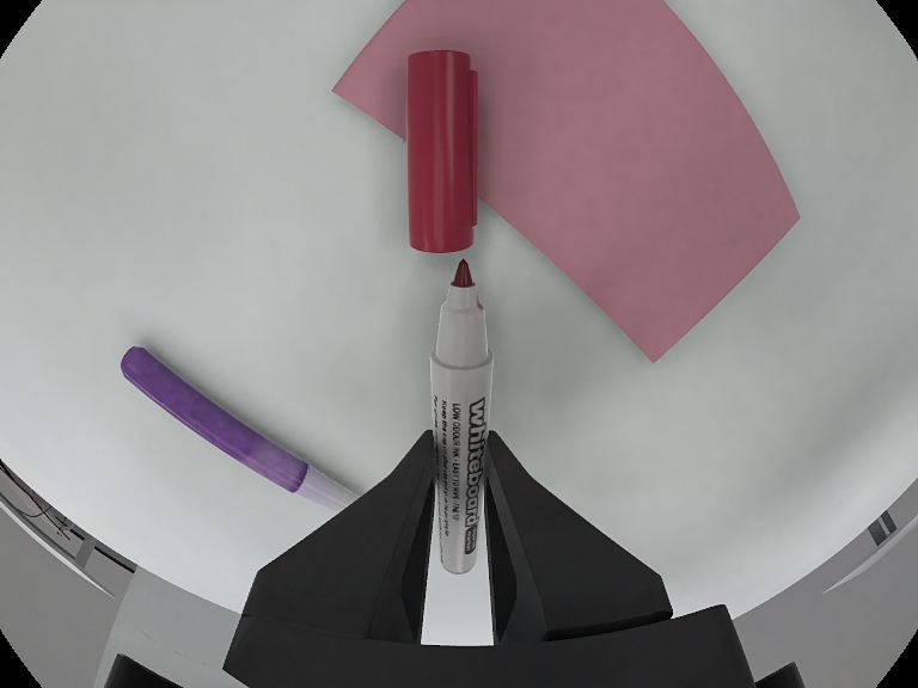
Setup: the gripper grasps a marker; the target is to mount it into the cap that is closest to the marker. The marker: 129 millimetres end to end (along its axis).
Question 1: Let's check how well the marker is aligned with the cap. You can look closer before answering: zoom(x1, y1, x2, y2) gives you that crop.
zoom(350, 180, 550, 380)
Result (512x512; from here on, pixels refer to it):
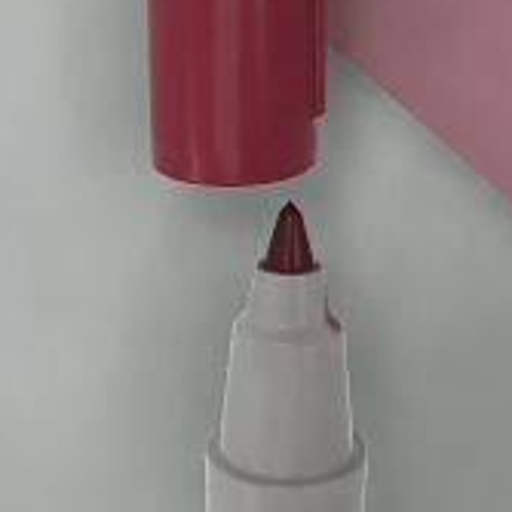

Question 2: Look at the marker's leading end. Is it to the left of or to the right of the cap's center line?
Right

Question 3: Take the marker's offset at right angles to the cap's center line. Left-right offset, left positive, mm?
-5.0 mm

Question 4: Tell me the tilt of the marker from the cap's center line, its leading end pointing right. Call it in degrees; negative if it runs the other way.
1.0

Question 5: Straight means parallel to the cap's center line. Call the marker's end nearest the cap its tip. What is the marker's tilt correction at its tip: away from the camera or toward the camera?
The tip needs 6.6° toward the camera.

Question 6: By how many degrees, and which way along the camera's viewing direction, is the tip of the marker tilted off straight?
6.6° away from the camera

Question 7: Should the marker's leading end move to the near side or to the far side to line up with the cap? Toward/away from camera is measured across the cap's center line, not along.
Far side

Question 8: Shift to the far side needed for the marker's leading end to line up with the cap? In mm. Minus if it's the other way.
4.3

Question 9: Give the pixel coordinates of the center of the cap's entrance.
(234, 159)

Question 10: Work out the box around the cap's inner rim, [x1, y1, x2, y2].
[161, 138, 308, 184]

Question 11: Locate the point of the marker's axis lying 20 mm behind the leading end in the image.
(286, 400)

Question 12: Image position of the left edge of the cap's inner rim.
(160, 161)

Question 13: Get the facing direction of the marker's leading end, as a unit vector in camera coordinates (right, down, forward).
[0.01, -0.89, -0.46]

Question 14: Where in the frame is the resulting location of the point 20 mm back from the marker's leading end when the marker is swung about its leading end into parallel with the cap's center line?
(289, 388)

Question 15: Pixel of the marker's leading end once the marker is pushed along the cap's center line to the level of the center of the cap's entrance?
(290, 174)
